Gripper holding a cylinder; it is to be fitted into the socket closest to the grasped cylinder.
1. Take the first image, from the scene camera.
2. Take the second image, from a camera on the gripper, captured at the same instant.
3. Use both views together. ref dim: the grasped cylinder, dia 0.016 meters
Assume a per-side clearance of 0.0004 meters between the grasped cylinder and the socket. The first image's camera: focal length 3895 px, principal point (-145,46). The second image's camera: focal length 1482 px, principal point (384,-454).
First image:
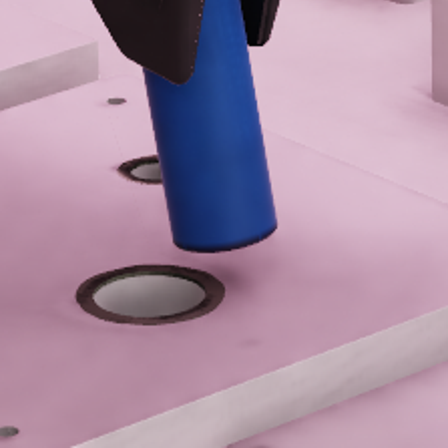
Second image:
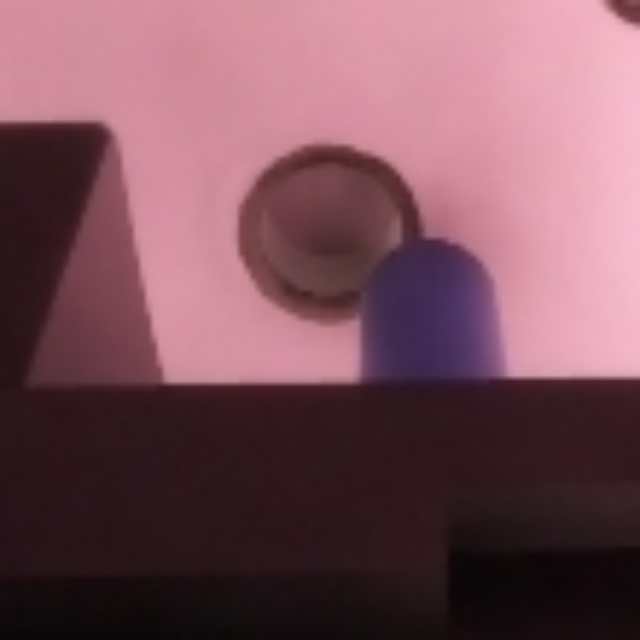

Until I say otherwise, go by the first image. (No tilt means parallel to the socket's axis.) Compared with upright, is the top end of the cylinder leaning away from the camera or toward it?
away
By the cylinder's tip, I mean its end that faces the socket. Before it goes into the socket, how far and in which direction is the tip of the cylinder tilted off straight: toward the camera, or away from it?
5° toward the camera
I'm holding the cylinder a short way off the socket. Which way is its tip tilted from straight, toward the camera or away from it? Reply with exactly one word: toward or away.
toward
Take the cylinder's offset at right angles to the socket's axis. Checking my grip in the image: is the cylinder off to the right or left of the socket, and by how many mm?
Right, 12 mm
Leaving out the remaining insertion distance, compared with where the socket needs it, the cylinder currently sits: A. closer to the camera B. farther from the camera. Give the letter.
B
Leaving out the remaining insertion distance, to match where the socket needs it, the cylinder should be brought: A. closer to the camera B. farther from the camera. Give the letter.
A
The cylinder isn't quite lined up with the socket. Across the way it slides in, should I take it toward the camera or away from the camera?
toward
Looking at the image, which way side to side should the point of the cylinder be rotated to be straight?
Left
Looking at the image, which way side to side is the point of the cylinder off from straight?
Right
